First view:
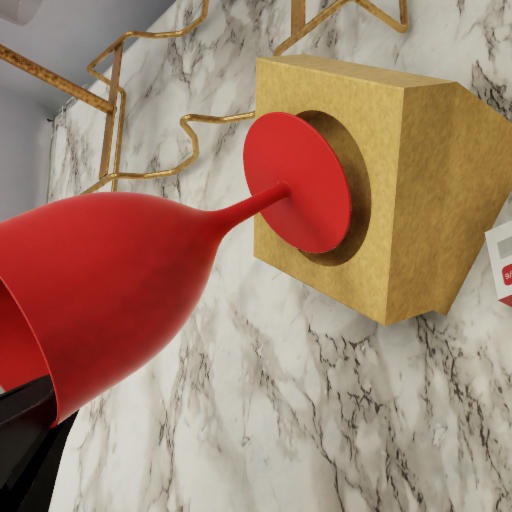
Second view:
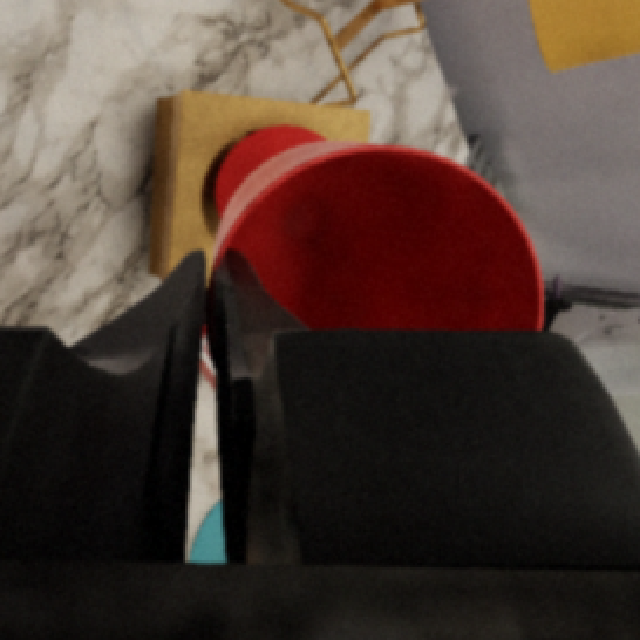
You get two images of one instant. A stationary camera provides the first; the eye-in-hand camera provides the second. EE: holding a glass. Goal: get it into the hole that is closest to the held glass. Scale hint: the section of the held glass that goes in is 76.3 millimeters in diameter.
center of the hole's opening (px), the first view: (317, 189)
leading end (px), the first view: (295, 183)
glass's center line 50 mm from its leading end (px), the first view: (221, 221)
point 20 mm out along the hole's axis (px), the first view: (286, 195)
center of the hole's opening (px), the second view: (270, 198)
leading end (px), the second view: (283, 193)
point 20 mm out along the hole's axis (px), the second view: (281, 201)
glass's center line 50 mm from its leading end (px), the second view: (298, 212)
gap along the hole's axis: 11.0 mm
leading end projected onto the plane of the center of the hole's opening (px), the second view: (276, 191)
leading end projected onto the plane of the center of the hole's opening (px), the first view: (312, 180)
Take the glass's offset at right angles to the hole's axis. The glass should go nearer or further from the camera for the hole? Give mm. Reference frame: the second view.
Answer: Nearer, 3.1 mm.
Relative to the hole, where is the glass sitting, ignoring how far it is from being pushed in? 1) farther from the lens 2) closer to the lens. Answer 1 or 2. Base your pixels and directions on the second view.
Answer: 1
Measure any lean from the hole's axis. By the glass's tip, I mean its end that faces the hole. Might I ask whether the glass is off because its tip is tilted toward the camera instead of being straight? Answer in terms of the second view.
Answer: No
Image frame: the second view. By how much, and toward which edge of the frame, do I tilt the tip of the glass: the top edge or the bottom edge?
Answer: 9° toward the bottom edge
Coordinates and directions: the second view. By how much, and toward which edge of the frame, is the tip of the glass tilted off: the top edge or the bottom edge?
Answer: 9° toward the top edge
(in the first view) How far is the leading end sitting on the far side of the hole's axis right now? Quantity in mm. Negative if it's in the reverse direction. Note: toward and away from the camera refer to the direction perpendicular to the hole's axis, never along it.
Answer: 2.6
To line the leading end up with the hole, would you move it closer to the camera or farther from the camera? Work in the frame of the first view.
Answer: closer
